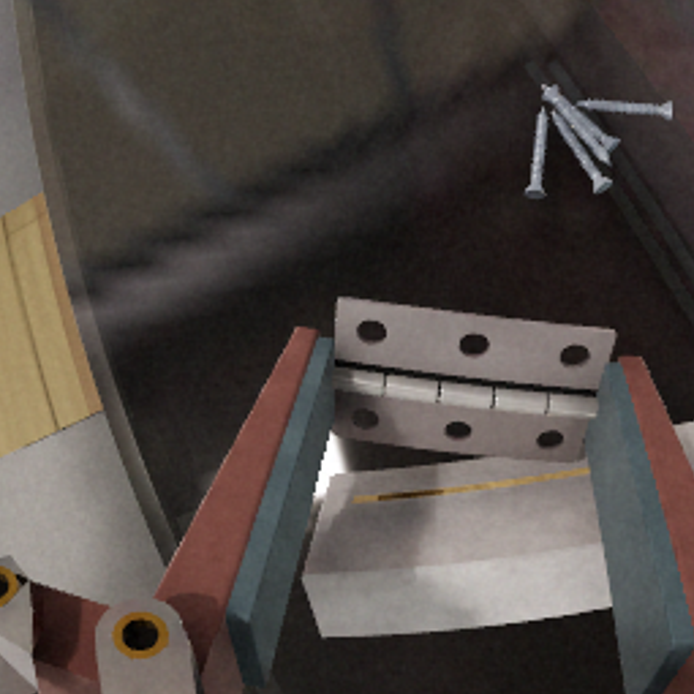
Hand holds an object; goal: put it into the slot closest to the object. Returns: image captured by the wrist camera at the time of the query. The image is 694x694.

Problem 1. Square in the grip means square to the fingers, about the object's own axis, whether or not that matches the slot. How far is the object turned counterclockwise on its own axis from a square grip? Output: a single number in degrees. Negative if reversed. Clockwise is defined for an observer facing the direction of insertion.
-1
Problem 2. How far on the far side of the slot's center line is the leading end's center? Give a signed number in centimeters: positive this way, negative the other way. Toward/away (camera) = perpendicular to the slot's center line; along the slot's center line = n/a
0.1
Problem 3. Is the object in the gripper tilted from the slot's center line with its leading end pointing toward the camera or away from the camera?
Away
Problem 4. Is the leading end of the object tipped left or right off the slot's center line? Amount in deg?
Left, 14 deg
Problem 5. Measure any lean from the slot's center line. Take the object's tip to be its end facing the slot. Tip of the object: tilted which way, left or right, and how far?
14° to the left
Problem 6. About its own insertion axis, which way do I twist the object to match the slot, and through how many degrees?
Counterclockwise, through 3 degrees.
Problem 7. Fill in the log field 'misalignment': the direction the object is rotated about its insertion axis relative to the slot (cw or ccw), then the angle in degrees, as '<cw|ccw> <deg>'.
cw 3
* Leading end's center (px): (454, 450)
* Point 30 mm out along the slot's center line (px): (481, 351)
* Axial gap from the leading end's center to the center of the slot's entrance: 0.9 cm
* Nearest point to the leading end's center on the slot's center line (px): (494, 448)
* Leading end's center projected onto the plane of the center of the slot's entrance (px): (460, 486)
